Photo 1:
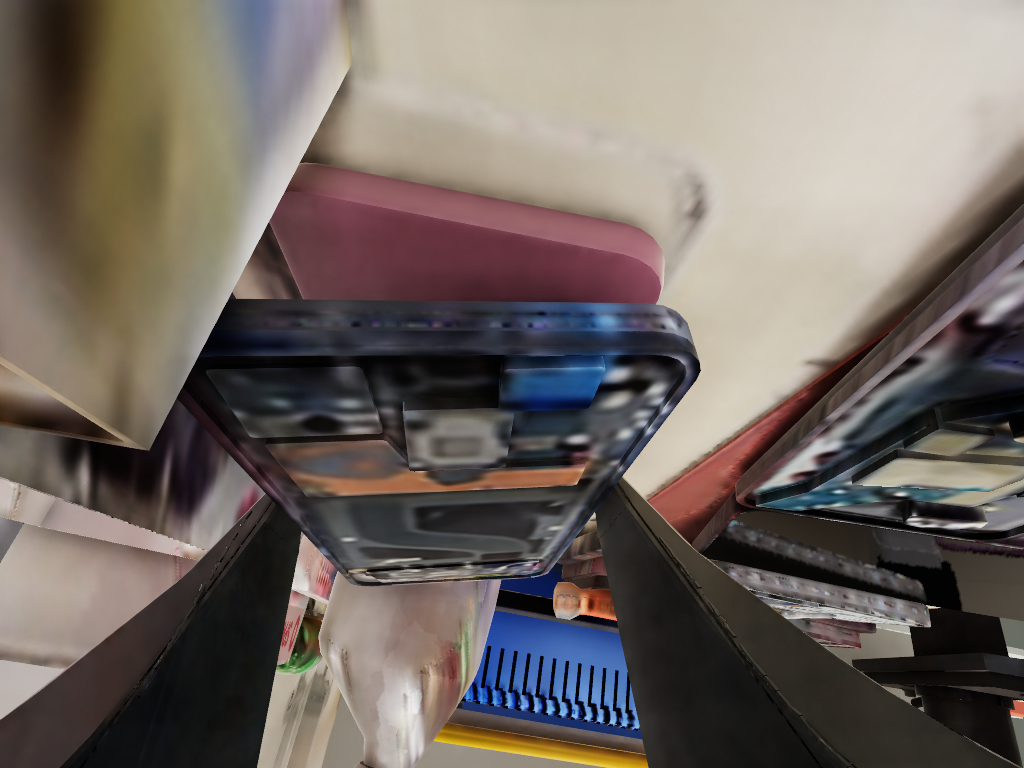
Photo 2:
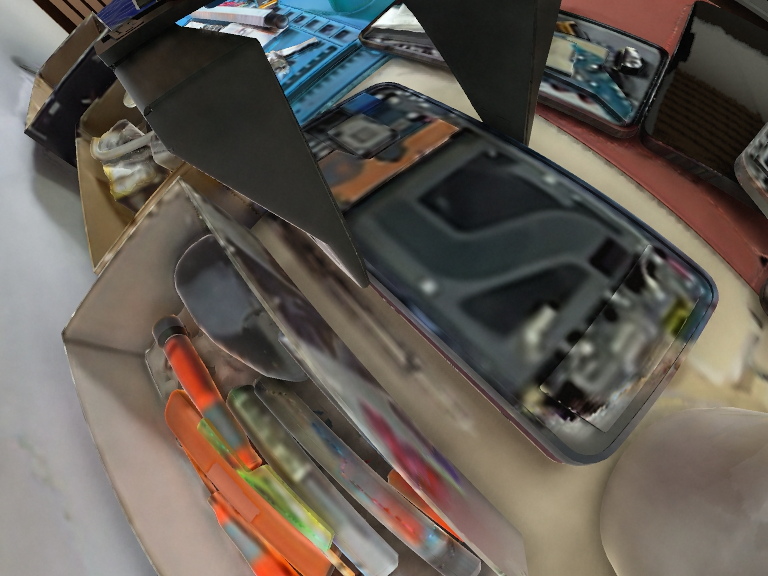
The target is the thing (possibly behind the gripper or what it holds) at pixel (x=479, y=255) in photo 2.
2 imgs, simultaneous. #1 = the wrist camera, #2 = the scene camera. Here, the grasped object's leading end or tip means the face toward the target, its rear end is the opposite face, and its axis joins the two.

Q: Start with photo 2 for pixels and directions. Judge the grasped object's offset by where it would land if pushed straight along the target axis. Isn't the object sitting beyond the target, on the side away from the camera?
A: Yes
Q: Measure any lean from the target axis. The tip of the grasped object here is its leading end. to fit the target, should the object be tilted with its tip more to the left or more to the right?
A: right
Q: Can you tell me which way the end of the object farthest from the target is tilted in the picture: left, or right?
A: Right
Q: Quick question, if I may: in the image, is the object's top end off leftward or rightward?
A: It is off 8° rightward.
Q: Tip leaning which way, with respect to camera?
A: Toward the camera.
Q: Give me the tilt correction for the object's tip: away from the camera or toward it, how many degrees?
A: Away from the camera, 11°
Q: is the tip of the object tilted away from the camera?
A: no
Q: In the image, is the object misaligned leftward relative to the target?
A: Yes
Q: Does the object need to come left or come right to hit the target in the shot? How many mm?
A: Right, 3 mm
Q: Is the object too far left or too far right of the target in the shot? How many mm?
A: Left, 3 mm
